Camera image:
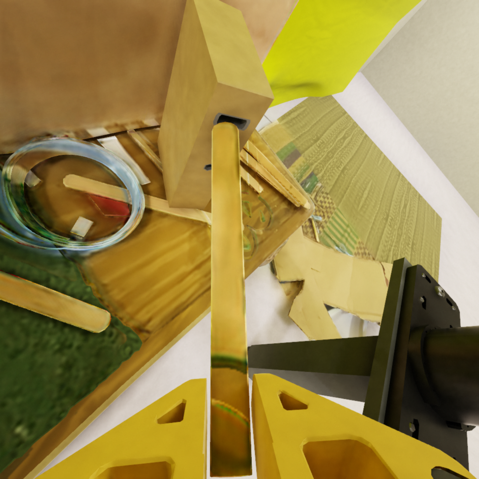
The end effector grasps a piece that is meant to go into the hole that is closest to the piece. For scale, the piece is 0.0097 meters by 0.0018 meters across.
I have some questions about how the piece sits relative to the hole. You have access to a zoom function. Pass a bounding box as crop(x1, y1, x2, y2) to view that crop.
crop(140, 40, 330, 230)
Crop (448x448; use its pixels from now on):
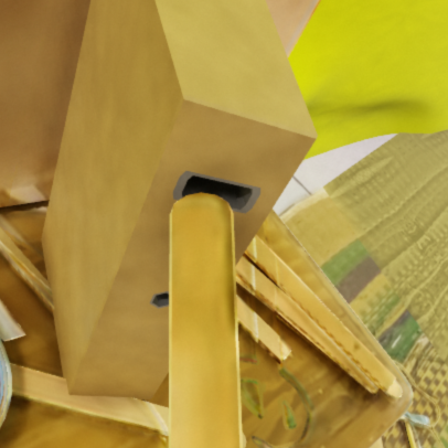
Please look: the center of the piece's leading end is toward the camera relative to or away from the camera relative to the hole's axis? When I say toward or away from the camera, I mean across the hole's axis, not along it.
toward
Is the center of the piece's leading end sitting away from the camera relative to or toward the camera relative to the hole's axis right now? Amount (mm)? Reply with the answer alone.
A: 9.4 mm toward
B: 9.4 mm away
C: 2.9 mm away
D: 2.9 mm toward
A
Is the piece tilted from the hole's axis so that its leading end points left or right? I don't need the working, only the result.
right
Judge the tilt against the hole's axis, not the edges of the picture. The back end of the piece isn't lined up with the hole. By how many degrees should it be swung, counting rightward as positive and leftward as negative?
+11.7°
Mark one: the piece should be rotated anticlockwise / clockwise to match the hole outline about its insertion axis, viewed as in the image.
clockwise
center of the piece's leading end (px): (201, 195)
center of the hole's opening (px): (217, 193)
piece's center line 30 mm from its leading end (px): (204, 367)
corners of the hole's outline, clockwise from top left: (190, 174), (254, 189), (242, 210), (179, 197)
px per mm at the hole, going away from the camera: 4.4
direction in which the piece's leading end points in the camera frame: [-0.03, -0.95, 0.31]
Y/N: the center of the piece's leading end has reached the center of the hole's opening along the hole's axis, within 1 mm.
no
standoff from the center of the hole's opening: 8.4 mm
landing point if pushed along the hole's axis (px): (189, 154)
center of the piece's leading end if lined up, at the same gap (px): (228, 230)
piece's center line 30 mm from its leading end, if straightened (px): (248, 361)
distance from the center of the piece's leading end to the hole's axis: 9.7 mm
